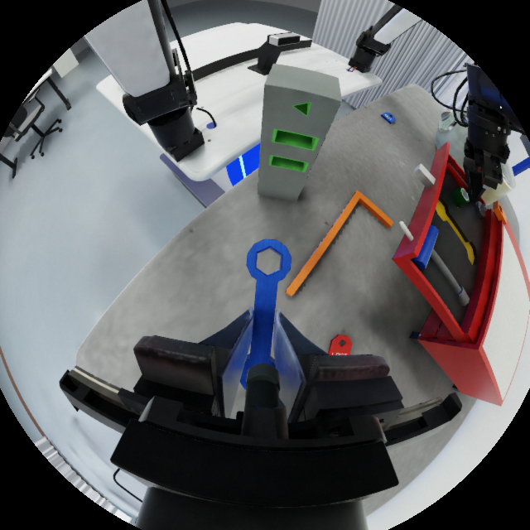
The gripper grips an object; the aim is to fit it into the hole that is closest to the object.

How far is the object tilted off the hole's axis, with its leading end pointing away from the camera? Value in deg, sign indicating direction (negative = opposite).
-8.4
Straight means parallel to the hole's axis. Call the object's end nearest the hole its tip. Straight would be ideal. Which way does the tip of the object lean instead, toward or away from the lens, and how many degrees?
Toward the lens, 8.4°
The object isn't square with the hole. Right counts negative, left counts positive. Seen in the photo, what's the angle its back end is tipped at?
-4.4°
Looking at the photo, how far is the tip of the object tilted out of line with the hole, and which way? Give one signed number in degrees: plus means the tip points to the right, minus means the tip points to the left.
-4.4°
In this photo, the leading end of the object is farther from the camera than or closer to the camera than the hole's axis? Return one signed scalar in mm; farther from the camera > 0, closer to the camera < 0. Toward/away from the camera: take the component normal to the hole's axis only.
0
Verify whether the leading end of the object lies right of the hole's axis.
No
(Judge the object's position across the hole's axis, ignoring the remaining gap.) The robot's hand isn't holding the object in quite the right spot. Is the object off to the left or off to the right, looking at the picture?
It's off to the left.
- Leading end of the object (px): (270, 240)
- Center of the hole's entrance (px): (294, 139)
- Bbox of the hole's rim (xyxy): [274, 129, 316, 149]
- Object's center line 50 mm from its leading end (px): (263, 313)
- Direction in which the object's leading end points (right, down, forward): [0.09, -1.00, 0.02]
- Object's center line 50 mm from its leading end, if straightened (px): (257, 314)
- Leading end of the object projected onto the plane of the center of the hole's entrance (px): (288, 138)
